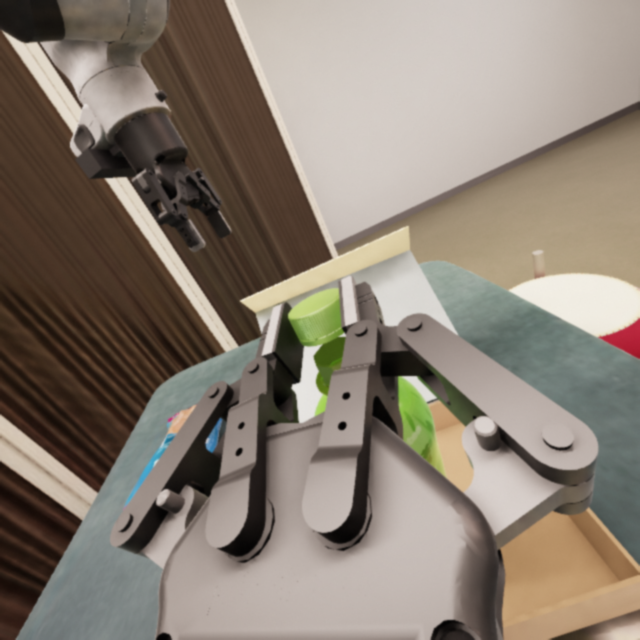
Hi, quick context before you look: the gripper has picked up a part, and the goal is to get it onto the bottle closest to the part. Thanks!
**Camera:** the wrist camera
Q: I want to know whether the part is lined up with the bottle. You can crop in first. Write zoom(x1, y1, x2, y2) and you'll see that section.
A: zoom(250, 270, 370, 390)
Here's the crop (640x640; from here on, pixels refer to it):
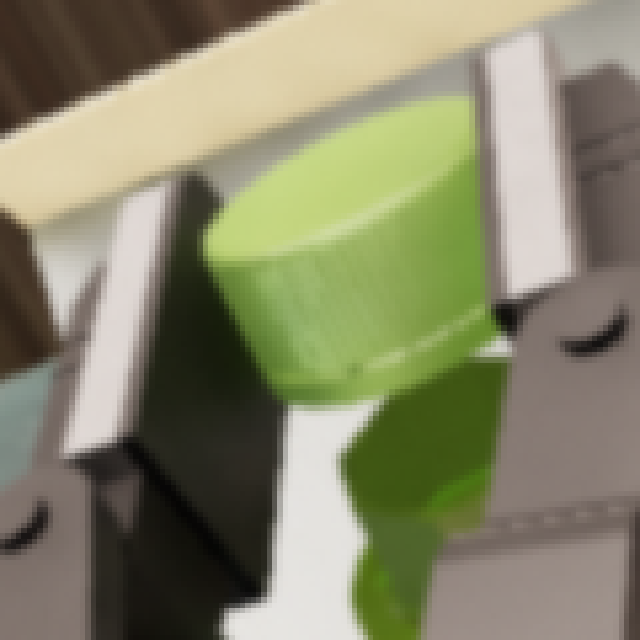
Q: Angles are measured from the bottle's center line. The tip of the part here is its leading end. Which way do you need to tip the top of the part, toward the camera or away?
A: toward
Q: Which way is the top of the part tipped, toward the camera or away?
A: away
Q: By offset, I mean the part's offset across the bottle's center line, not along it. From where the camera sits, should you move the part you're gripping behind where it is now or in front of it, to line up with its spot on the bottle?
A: In front
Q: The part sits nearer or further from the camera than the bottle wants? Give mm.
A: Further, 4.2 mm.
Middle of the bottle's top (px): [454, 432]
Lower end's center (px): [415, 315]
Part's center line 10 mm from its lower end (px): [369, 225]
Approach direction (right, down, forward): [0.39, 0.81, 0.44]
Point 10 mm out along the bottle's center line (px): [414, 350]
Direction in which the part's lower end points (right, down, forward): [0.43, 0.84, 0.33]
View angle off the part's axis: 69°
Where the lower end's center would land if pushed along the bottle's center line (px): [458, 404]
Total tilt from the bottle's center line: 7°
